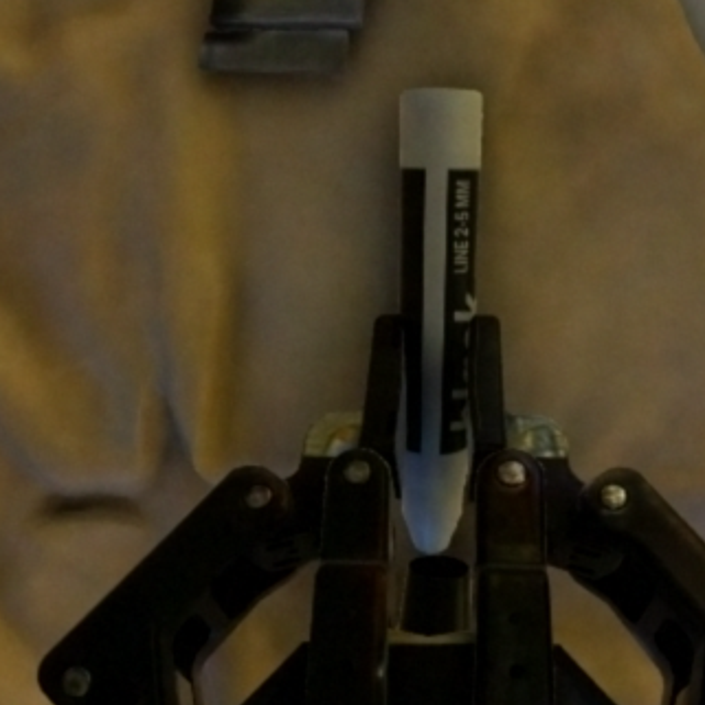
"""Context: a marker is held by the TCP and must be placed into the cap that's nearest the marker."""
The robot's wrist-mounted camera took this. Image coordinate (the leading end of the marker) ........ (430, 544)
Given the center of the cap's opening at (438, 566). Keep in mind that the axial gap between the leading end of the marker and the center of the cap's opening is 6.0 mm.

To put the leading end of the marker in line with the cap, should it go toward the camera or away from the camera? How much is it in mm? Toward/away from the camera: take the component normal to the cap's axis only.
0 mm
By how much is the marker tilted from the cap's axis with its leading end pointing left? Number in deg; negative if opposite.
-1
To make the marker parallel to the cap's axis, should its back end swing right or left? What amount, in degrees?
Right, 1 degree
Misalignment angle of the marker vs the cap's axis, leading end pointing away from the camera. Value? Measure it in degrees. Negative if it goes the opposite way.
+9
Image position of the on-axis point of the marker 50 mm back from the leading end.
(435, 354)
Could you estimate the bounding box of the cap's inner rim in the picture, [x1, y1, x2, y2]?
[409, 555, 468, 578]
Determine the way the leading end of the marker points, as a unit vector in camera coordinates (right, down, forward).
[-0.02, 1.00, 0.04]
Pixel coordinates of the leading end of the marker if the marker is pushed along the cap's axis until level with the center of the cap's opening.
(429, 566)
